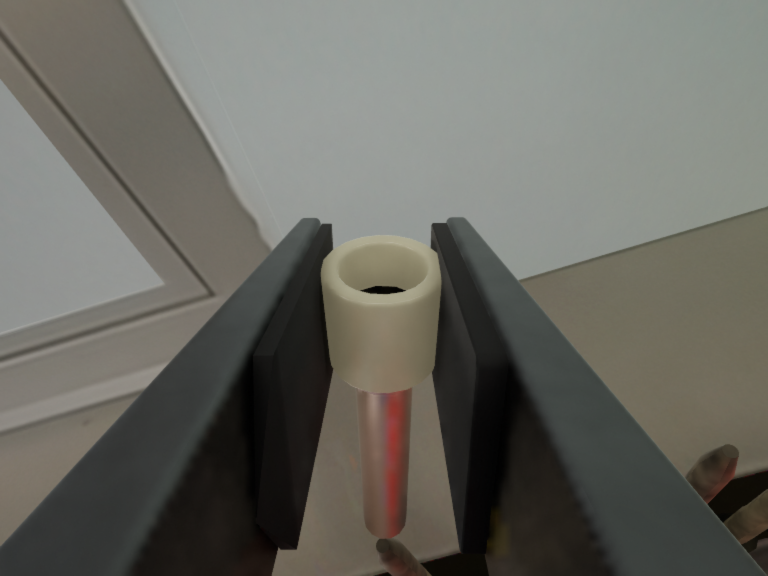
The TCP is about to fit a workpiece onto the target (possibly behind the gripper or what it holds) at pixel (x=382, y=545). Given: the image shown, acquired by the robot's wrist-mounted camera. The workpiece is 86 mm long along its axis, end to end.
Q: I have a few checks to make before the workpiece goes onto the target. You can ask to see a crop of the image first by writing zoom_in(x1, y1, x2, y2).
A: zoom_in(300, 446, 430, 576)
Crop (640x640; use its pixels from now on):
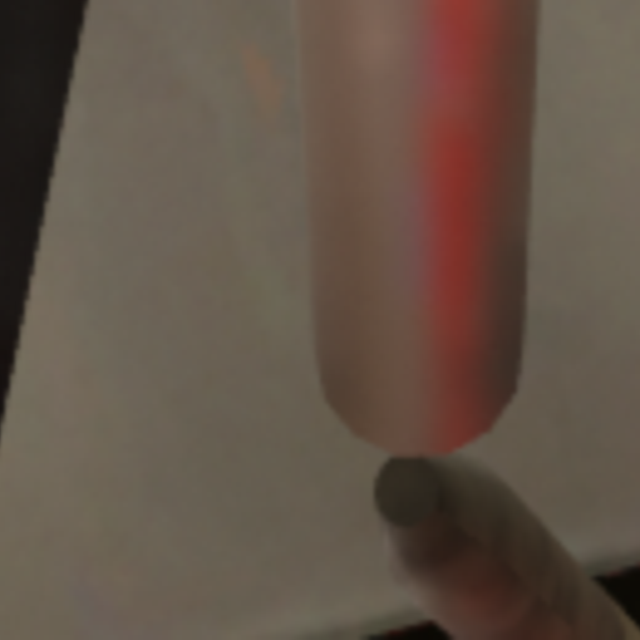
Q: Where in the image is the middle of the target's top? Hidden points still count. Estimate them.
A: (406, 489)
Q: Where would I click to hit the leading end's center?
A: (419, 348)
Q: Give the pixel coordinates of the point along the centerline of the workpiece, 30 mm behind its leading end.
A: (416, 49)
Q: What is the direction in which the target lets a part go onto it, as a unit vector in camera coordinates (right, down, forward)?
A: [0.23, 0.65, 0.73]
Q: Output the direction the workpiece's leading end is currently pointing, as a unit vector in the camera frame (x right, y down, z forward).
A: [0.01, 0.80, 0.60]
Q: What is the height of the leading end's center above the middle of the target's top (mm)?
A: 7.8 mm
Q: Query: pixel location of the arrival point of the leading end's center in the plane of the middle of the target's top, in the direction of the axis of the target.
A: (448, 383)
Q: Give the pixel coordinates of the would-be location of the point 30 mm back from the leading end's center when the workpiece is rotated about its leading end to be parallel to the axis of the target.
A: (276, 179)
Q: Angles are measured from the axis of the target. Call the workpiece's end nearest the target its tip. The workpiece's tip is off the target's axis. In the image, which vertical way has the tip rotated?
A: Down
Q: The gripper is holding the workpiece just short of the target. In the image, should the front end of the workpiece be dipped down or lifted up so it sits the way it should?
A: up
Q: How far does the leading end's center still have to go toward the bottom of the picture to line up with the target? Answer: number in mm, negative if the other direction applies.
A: 5.5
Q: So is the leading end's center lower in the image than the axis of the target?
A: No
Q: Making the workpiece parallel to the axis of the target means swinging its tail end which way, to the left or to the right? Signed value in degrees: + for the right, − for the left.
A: -13
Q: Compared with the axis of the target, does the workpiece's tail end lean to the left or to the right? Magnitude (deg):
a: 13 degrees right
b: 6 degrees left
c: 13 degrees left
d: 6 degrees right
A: a
